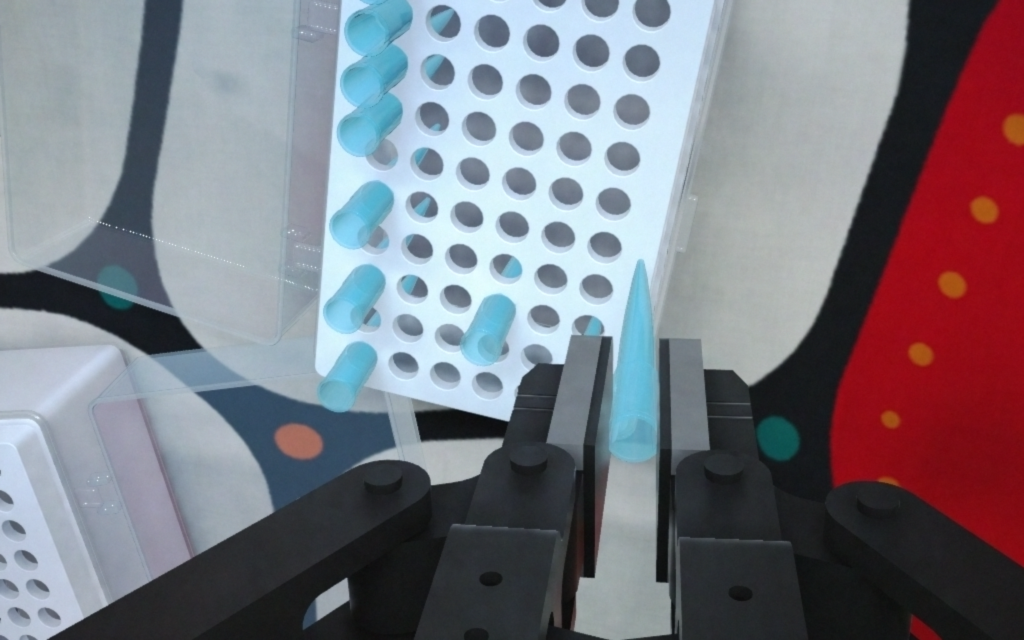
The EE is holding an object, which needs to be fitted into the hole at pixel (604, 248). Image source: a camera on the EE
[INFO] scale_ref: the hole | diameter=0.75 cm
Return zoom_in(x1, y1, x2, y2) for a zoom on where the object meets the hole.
zoom_in(540, 170, 750, 380)
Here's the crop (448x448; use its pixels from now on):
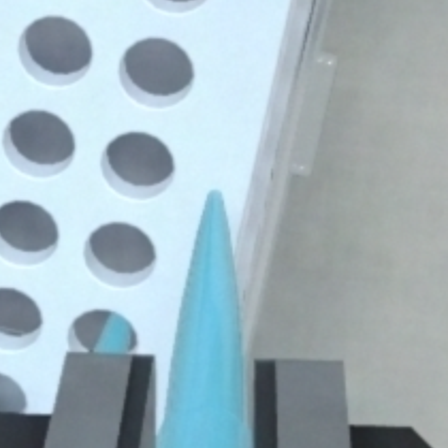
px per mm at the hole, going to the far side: 8.8
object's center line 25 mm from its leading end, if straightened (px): x=184, y=303

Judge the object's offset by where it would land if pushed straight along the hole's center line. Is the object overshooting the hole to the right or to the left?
right
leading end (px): x=215, y=196

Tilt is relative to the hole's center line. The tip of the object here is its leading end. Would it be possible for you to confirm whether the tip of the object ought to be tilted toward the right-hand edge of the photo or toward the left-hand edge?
It ought to be tilted toward the right-hand edge.

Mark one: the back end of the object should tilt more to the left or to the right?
left
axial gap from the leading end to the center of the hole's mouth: 7.3 mm
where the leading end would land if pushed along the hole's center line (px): x=223, y=168
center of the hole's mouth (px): x=137, y=166
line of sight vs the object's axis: 24°

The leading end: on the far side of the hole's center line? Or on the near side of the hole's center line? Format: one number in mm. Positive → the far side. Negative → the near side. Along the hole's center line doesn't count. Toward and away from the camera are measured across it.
-2.8
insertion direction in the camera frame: [0.21, -0.44, 0.87]
